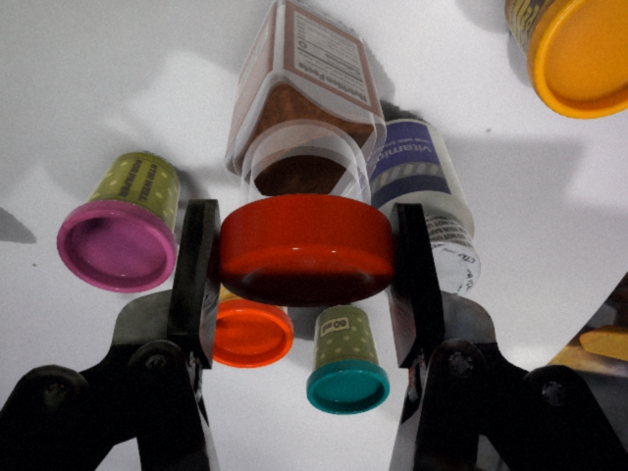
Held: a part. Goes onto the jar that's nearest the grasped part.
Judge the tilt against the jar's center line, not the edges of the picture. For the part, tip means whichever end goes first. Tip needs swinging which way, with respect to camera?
Away from the camera.
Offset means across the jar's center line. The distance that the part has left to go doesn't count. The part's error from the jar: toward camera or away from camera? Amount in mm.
Toward camera, 3 mm.
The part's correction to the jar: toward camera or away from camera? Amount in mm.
Away from camera, 3 mm.
